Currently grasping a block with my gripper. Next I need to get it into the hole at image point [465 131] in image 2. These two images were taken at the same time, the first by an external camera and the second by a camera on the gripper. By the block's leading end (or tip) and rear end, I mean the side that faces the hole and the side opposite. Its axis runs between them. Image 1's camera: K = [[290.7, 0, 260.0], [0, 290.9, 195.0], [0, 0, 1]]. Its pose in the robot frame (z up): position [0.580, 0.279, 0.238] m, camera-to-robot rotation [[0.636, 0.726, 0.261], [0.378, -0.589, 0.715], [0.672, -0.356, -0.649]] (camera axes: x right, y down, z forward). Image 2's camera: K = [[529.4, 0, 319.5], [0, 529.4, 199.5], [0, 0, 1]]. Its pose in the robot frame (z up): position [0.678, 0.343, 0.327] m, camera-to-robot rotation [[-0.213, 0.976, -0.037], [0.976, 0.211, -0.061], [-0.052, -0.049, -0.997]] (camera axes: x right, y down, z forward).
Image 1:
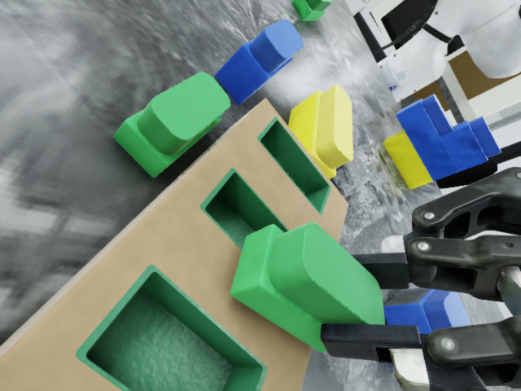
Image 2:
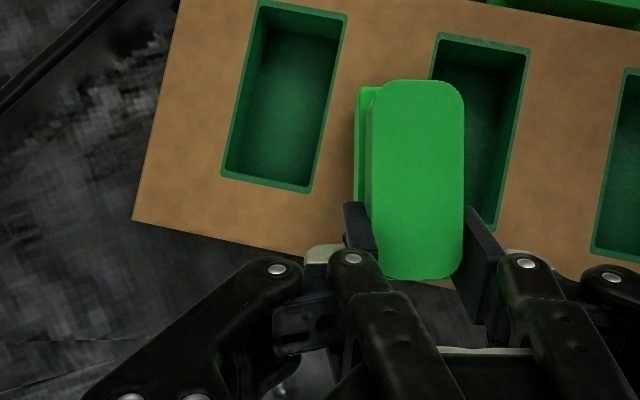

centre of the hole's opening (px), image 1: [261, 232]
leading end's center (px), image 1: [284, 294]
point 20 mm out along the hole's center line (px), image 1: [289, 221]
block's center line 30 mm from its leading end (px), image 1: [336, 281]
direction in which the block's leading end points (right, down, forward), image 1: [-0.70, 0.40, 0.59]
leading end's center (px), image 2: [397, 186]
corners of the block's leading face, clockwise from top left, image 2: [354, 98], [441, 100], [439, 274], [352, 273]
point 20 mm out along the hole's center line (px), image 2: [479, 120]
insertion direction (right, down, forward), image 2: [0.05, 0.05, 1.00]
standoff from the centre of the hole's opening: 4.0 mm
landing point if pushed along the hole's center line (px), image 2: [396, 187]
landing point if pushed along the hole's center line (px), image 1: [278, 296]
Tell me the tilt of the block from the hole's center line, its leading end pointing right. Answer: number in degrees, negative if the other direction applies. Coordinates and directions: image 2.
-4
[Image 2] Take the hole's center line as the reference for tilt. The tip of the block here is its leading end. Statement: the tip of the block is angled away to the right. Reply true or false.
false
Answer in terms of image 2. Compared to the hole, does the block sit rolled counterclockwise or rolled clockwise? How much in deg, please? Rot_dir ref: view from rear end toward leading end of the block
counterclockwise, 11 deg
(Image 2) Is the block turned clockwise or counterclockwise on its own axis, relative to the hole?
counterclockwise
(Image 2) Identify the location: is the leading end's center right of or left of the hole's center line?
left
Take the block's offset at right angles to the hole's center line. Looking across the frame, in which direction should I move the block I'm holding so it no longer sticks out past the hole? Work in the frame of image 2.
To the right.
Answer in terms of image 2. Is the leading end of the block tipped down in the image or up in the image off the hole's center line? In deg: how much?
up, 1 deg
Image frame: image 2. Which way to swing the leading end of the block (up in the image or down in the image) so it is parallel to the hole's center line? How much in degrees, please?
down, 1 deg
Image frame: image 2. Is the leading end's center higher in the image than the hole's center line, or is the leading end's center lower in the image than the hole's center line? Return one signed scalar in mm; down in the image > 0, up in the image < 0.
20.4
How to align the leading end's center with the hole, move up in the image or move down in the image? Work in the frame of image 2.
up
